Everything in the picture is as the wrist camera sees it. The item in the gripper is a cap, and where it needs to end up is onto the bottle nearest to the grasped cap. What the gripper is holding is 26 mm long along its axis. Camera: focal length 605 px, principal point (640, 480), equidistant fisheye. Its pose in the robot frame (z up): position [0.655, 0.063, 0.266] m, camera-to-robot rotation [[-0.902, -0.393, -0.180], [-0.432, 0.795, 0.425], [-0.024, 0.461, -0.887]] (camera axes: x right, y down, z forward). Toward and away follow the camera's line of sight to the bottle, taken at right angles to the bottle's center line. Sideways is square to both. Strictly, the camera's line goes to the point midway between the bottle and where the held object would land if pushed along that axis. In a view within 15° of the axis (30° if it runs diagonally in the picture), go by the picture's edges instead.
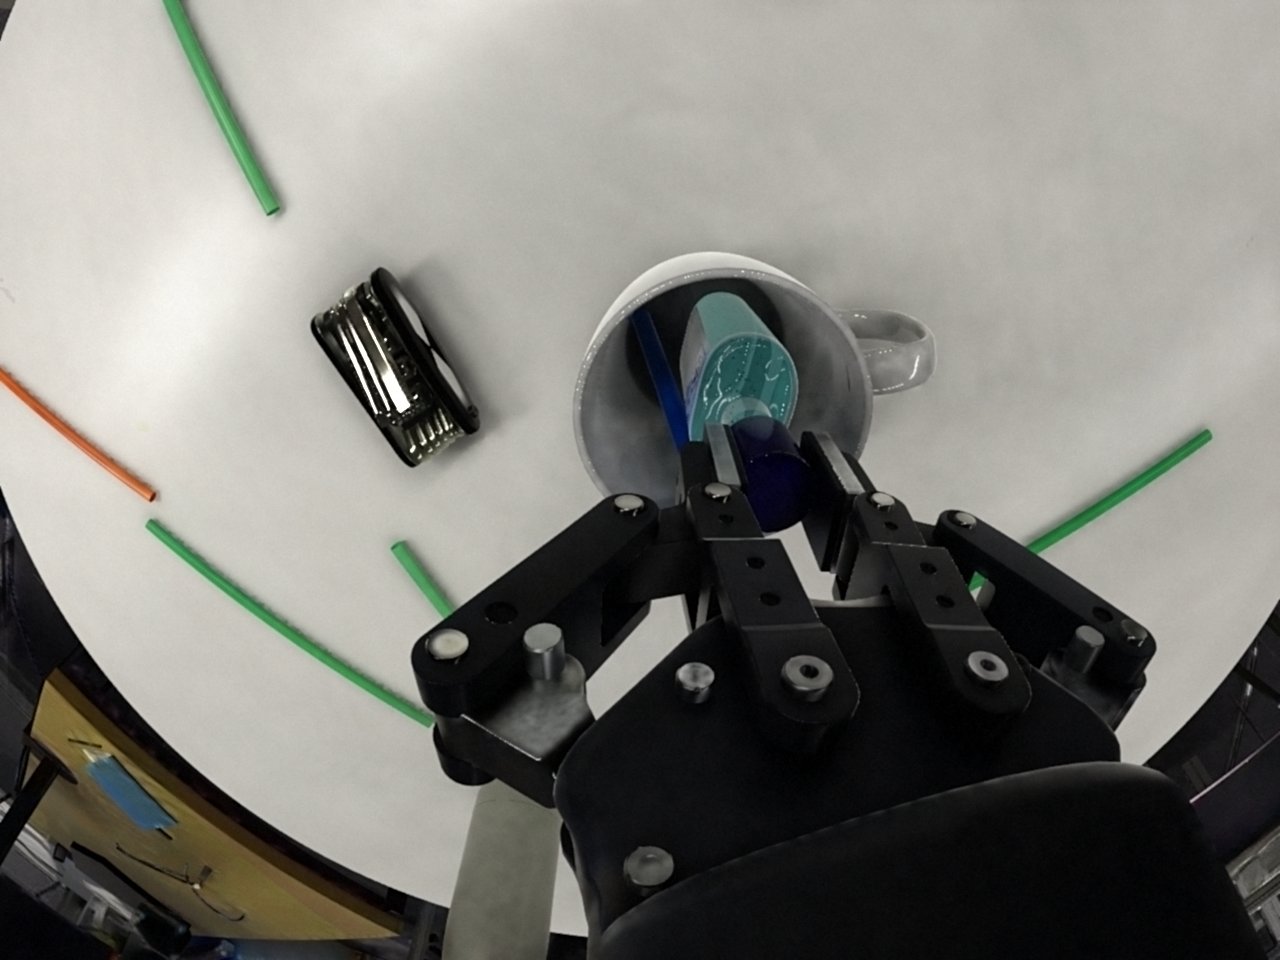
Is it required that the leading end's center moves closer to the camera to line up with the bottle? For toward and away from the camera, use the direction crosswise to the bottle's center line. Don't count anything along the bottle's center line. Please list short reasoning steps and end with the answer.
Leading end at (756, 451), bottle at (747, 421)
Gap along the axis ≈ 12.5 mm
Pushed straight on, it lands at (750, 433)
Its miss has a component of 12.5 px farther from the camera
Scale that way ≈ 3.0 px/mm
Offset = 12.5 / 3.0 = 4.2 mm
Answer: Yes
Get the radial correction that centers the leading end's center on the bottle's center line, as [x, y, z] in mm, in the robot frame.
[2.8, -3.1, 0.0]
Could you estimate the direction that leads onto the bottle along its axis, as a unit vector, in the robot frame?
[0.00, 0.00, -1.00]
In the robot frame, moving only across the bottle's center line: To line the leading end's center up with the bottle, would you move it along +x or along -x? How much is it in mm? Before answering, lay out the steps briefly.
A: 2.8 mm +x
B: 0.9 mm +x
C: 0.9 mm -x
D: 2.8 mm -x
Move right ≈ 0.4 mm, along [-0.67, -0.75, 0.00]
Move farther from the camera ≈ -4.1 mm, along [-0.75, 0.67, 0.00]
x: 0.4 × -0.67 + -4.1 × -0.75 = 2.8 mm
Answer: A
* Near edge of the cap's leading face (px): (744, 417)
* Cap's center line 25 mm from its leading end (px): (772, 492)
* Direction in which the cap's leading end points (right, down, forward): [0.01, -0.46, 0.89]
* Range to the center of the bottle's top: 18.4 cm
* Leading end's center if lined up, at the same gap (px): (753, 438)
